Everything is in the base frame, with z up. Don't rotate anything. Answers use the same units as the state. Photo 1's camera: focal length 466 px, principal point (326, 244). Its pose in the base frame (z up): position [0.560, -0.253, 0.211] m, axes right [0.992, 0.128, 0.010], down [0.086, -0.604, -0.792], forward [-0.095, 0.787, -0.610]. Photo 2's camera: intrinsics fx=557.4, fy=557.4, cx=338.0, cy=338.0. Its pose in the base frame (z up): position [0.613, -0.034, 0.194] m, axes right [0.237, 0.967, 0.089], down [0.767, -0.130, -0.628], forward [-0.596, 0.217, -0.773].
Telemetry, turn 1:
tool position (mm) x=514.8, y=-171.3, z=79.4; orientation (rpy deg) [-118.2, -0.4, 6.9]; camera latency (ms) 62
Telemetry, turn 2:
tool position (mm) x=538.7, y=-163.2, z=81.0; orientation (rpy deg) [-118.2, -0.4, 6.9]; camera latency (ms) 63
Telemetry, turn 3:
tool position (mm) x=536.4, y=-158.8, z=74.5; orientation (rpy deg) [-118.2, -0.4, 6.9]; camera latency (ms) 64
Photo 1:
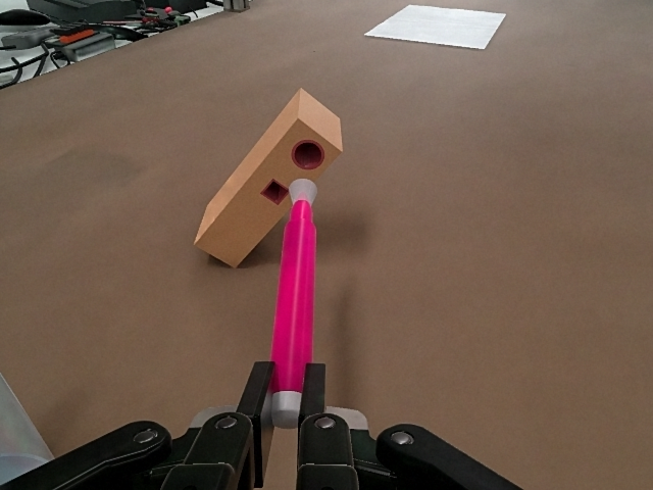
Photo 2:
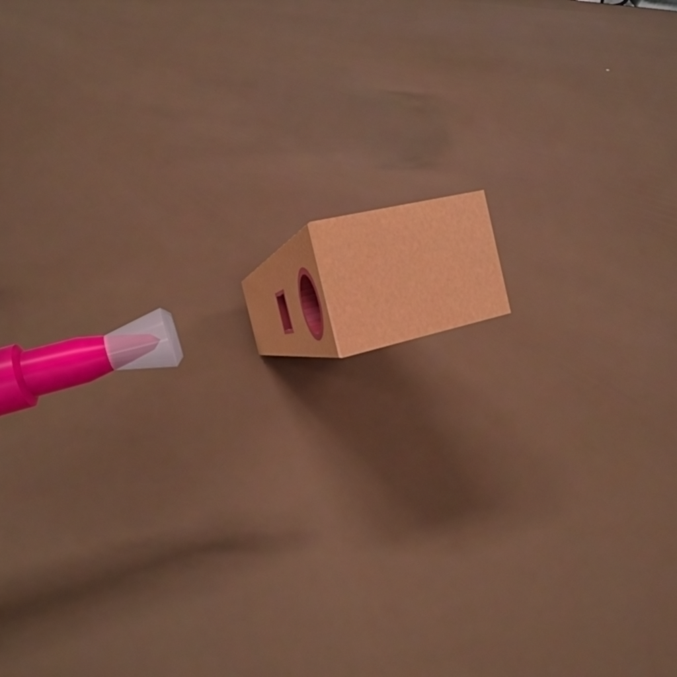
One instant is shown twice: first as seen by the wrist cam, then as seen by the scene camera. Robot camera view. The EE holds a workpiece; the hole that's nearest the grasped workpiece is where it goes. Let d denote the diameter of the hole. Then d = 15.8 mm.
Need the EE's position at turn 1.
x=514.8, y=-171.3, z=79.4
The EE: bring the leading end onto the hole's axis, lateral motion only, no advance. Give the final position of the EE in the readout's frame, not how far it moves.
x=538.2, y=-158.5, z=76.7
